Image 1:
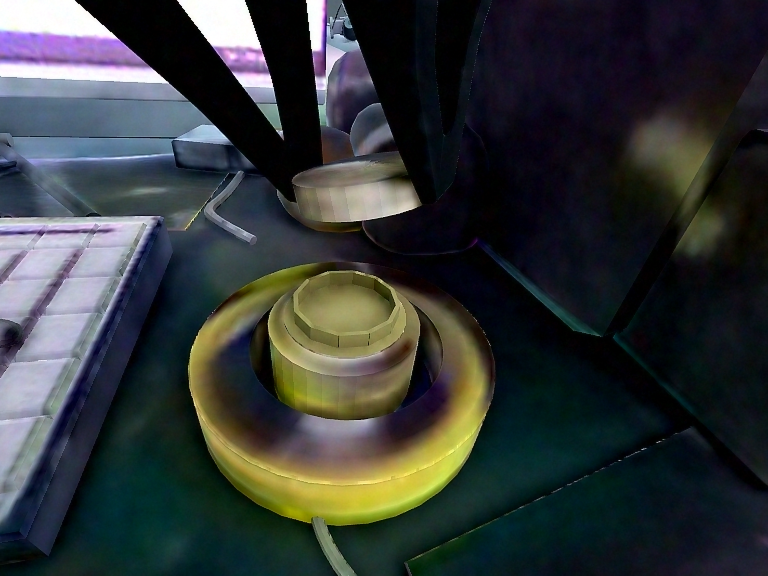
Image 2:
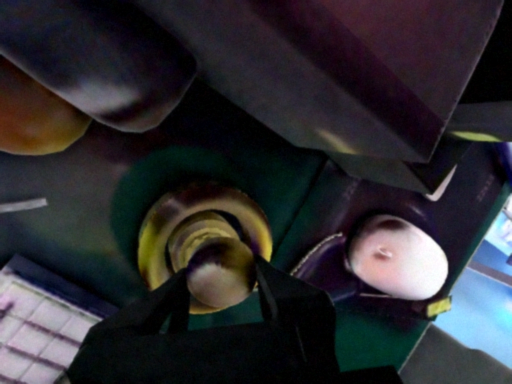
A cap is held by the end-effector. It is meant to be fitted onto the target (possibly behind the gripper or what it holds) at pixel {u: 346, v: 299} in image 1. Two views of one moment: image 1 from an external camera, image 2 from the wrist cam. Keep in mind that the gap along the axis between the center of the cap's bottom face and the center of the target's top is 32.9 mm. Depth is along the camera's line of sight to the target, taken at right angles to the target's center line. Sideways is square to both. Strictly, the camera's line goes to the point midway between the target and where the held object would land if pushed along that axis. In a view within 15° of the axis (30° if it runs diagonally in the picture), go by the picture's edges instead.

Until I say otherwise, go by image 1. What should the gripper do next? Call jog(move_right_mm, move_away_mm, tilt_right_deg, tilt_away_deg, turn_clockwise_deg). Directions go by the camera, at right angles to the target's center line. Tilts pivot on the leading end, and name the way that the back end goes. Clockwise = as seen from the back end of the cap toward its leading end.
jog(-4.8, -5.2, 13, -8, 0)

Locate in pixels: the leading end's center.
[369, 197]

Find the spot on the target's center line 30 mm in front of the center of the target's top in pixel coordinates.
[351, 213]

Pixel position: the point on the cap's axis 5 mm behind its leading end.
[366, 179]

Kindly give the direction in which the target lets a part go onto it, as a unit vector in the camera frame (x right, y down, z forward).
[-0.10, 0.81, 0.58]

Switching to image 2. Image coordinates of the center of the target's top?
[209, 258]

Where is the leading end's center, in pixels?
[222, 268]

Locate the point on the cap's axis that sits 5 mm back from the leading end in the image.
[222, 272]

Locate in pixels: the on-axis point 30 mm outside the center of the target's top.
[220, 277]

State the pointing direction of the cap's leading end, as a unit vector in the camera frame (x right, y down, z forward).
[-0.08, -0.24, 0.97]

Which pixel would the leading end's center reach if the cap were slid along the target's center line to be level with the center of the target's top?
[210, 248]

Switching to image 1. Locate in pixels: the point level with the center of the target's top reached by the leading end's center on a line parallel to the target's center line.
[362, 290]
